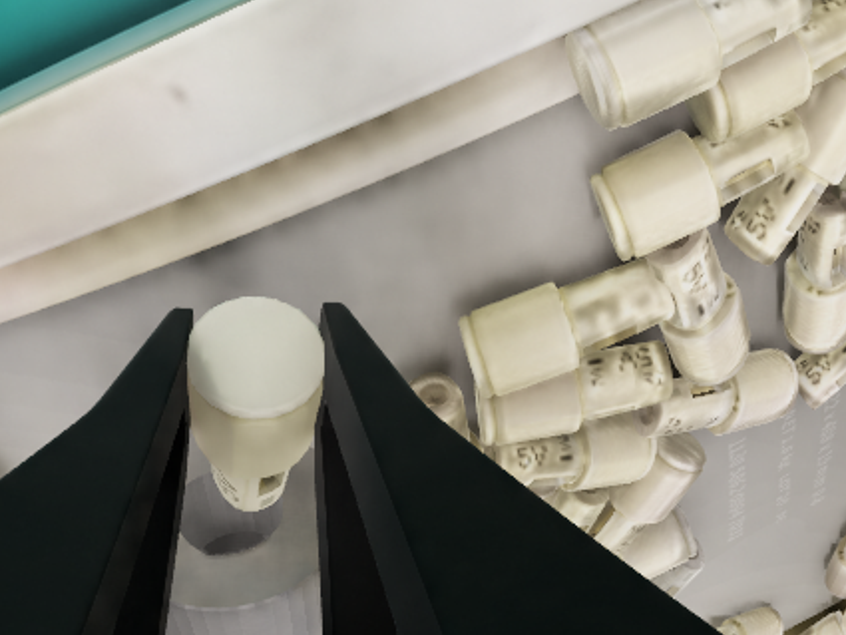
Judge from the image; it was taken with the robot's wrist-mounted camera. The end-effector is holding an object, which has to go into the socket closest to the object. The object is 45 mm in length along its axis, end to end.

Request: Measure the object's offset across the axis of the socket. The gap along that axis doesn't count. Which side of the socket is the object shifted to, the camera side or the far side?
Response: The camera side, 4.8 mm.

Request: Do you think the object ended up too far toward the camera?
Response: Yes

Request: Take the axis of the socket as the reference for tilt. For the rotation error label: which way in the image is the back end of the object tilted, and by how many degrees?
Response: Right, 5°

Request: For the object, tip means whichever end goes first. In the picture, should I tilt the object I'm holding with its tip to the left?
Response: No

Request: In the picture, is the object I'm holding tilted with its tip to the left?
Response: Yes

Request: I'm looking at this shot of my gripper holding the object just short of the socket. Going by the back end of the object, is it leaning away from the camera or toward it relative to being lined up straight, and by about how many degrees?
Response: Toward the camera, 19°

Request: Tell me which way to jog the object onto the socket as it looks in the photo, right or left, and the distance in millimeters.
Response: Left, 5.2 millimeters
